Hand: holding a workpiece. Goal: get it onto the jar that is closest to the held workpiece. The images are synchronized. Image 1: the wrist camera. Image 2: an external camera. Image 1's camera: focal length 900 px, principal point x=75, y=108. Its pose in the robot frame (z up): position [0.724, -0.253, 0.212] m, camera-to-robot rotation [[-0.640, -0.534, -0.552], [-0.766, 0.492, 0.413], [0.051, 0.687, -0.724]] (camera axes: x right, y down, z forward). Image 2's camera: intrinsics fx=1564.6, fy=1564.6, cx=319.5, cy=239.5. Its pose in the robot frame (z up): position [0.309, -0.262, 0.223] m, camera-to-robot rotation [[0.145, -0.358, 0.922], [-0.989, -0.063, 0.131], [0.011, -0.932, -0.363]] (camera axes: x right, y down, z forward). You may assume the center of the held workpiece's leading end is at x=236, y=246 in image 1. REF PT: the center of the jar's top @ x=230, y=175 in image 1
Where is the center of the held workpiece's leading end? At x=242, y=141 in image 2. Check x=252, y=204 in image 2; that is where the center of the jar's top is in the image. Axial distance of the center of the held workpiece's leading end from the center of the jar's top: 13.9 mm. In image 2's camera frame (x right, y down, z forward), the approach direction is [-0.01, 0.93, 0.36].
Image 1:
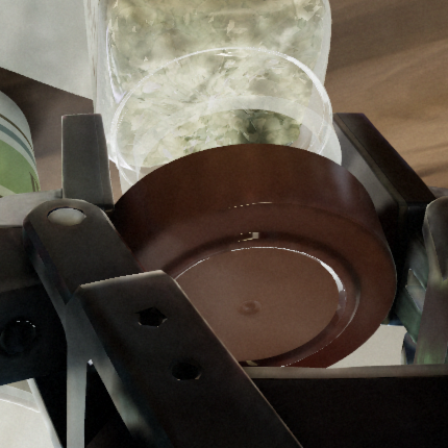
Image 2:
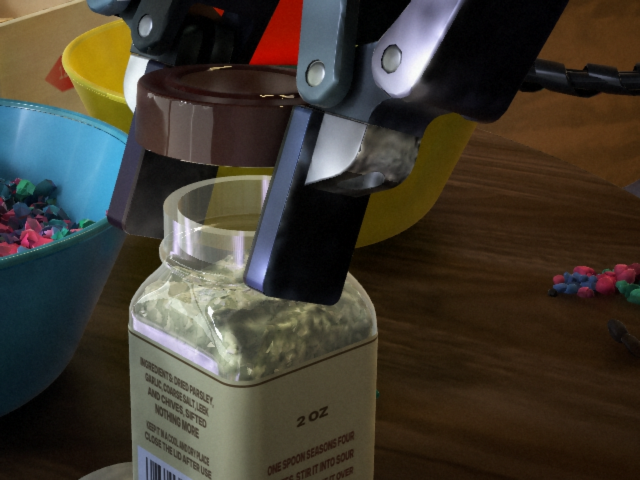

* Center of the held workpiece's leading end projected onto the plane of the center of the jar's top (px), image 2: x=242, y=204
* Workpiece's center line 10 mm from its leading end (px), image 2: x=244, y=94
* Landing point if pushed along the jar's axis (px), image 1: x=221, y=182
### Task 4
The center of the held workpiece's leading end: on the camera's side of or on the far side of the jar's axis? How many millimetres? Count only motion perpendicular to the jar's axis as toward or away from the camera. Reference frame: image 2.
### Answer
0.1 mm to the far side
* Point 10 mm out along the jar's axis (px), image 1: x=241, y=221
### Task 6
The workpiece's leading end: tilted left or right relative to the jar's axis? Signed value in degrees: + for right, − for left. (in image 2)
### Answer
-3
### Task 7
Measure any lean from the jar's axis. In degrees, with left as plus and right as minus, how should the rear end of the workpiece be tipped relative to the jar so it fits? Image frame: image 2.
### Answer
+3°
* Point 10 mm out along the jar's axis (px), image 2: x=252, y=159
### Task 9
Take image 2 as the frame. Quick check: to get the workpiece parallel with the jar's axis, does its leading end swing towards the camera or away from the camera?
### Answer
Away
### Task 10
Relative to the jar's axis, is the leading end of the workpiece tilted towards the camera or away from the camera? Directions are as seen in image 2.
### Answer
Towards
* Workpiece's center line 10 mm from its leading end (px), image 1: x=246, y=295
